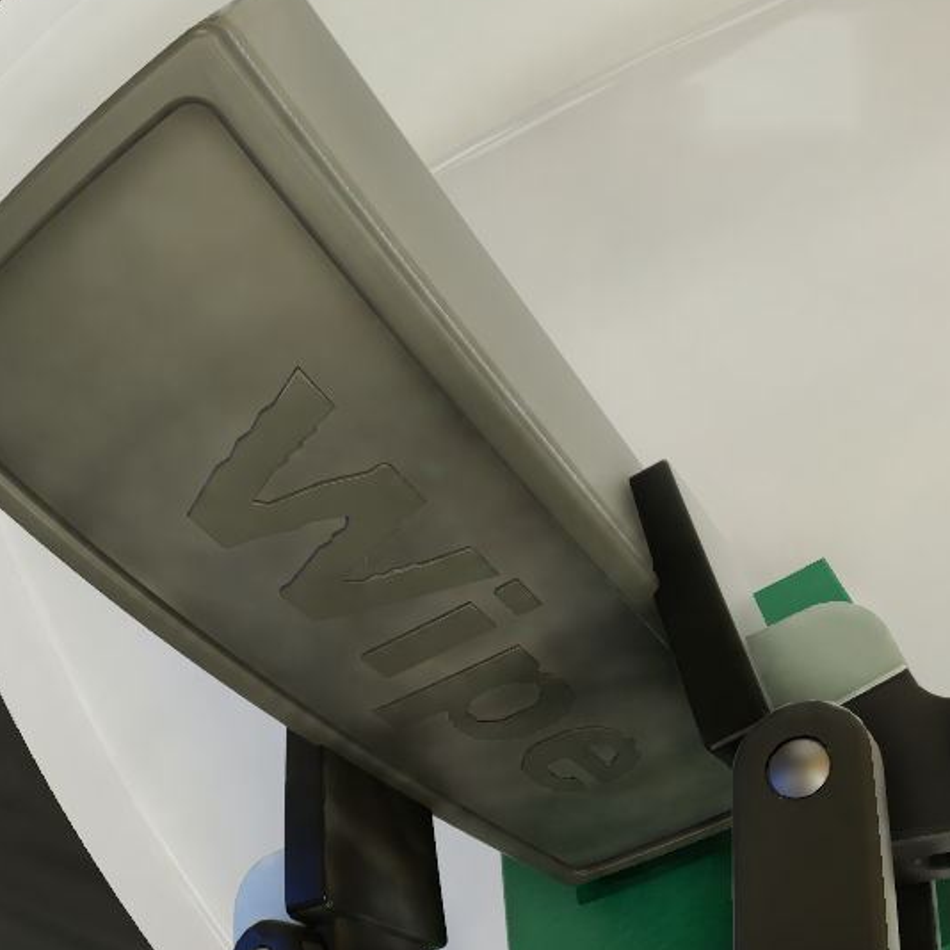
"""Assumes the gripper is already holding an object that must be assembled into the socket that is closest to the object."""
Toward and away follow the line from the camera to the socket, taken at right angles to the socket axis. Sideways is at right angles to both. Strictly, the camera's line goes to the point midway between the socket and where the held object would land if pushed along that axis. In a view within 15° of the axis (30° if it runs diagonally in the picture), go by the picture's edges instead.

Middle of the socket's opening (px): (690, 784)
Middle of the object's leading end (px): (674, 766)
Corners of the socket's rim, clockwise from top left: (558, 772), (789, 667), (850, 791), (578, 906)
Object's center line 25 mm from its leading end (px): (602, 705)
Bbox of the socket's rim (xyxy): [558, 667, 850, 906]
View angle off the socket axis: 41.0°
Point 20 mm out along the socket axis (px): (643, 717)
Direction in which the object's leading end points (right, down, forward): [0.47, 0.67, 0.58]
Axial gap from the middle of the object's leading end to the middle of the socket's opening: 6.6 mm
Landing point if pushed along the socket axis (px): (689, 787)
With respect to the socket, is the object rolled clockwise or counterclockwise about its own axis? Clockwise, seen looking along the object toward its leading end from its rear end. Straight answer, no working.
Clockwise
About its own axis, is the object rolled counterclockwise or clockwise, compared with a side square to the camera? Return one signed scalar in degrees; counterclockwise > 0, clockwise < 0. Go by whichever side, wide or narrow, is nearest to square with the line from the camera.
-30.2
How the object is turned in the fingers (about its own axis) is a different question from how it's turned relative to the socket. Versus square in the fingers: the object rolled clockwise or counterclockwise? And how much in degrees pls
Clockwise, 2.0°
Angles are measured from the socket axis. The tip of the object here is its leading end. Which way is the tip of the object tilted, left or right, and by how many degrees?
Right, 8.0 degrees
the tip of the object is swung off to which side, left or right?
right
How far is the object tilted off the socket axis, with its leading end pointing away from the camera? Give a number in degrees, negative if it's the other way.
9.7
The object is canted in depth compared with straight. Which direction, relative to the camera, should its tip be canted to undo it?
Toward the camera
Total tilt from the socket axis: 12.5°
